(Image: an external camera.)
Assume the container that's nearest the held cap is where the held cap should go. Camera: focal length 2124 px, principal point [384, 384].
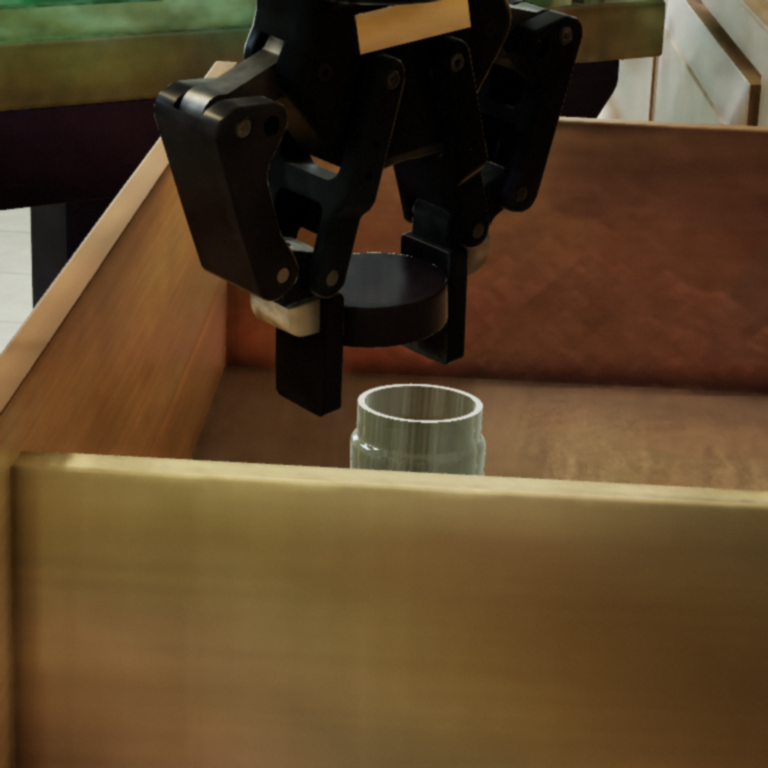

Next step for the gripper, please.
Swing the held cap's upper end 3 deg right and 8 deg farther from the camera, pivoting on its bottom. Move the held cap 15 mm right and 22 mm farther from the camera. Then push it straight on.
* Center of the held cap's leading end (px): [372, 317]
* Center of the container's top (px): [420, 402]
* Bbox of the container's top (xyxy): [357, 383, 483, 422]
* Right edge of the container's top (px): [483, 404]
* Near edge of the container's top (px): [420, 422]
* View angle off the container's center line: 72 deg
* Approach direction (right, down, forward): [-0.04, 0.95, 0.30]
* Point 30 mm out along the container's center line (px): [424, 308]
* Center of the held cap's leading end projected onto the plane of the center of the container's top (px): [368, 423]
